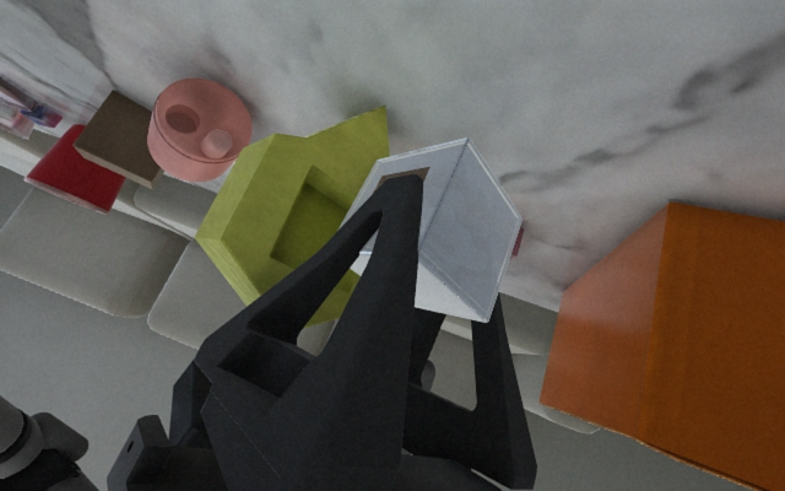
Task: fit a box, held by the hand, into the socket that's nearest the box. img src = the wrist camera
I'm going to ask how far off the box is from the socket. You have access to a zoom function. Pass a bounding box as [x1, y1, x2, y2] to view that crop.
[220, 0, 610, 390]
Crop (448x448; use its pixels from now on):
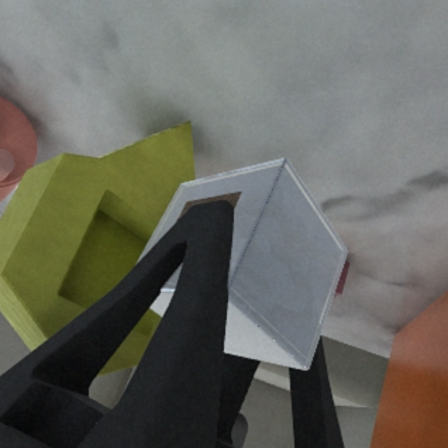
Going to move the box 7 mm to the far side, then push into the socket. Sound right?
No. That move goes the wrong way. Roll the box 7° counterclockwise, as seen from its tail end. Shift the box 7 mm to the near side. Then push it straight in.
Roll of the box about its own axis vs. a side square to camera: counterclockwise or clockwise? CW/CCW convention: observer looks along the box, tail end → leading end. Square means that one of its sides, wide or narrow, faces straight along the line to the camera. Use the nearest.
Clockwise
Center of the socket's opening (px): (128, 266)
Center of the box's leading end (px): (193, 268)
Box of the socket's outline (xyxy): [55, 187, 184, 337]
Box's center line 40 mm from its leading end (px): (288, 269)
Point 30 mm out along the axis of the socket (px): (177, 267)
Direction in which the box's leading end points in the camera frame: [-0.68, -0.03, 0.73]
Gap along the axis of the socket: 31 mm
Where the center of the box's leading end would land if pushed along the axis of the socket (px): (143, 267)
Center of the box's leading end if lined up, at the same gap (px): (178, 267)
